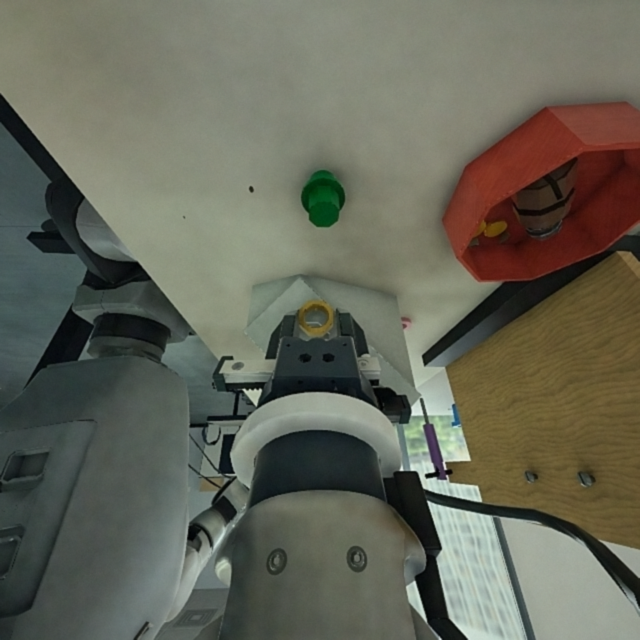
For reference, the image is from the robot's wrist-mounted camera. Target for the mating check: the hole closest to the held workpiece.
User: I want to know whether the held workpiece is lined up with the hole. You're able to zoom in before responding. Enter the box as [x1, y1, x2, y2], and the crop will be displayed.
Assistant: [260, 270, 390, 400]
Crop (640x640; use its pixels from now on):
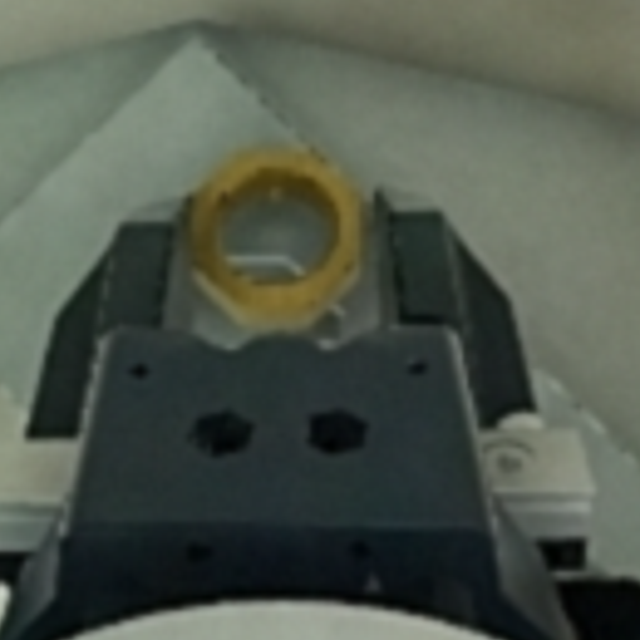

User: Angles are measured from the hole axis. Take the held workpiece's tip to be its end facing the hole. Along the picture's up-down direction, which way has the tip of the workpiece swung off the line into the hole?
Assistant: Downward

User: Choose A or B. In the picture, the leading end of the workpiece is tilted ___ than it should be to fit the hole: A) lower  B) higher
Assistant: A

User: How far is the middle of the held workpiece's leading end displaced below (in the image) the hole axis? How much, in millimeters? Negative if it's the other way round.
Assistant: -17

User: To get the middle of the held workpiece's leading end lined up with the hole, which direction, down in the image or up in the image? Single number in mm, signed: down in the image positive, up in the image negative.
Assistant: 17

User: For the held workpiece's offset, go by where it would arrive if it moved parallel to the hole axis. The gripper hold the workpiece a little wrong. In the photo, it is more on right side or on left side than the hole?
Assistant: Right side

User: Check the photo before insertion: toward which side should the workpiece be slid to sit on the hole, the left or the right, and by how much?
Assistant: The left, 5 mm
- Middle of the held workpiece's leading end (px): (276, 249)
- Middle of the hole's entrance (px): (245, 354)
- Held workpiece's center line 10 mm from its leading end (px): (274, 225)
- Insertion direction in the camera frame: [-0.02, 0.15, 0.99]
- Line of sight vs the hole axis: 4.1°
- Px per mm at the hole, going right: 6.0
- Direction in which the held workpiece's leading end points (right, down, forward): [0.01, 0.39, 0.92]

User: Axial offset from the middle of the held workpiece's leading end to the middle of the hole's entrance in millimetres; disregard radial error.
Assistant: Unclear from nearly end-on: probably 0 to 17 mm. A side view would settle it.
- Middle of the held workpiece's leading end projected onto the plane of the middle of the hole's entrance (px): (276, 254)
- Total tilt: 14.1°
